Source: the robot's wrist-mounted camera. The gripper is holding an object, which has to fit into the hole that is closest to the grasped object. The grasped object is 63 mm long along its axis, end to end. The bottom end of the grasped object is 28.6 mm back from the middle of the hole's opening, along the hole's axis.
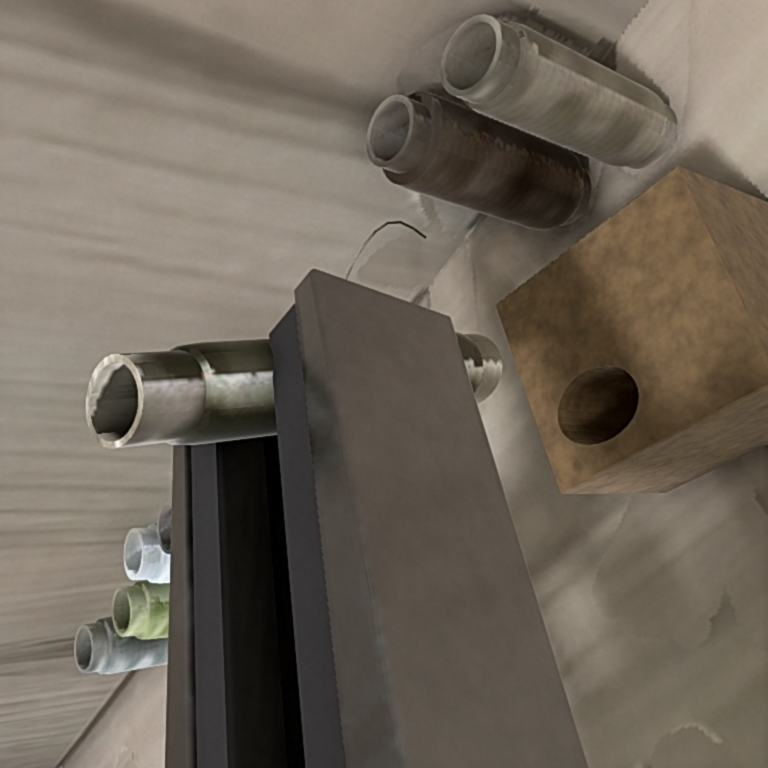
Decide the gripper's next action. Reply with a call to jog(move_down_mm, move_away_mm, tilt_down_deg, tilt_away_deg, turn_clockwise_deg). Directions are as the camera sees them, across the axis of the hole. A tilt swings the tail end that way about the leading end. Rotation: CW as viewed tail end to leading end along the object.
jog(3.6, -4.7, -8, 4, 0)
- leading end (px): (467, 370)
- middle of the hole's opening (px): (596, 405)
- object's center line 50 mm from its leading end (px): (206, 395)
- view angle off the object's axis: 41°
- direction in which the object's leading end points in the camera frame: [0.72, -0.07, 0.69]
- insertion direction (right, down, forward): [0.77, 0.07, 0.64]
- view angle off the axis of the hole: 37°
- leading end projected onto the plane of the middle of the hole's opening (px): (577, 383)
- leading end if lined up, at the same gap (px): (486, 395)
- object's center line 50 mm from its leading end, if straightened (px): (193, 339)
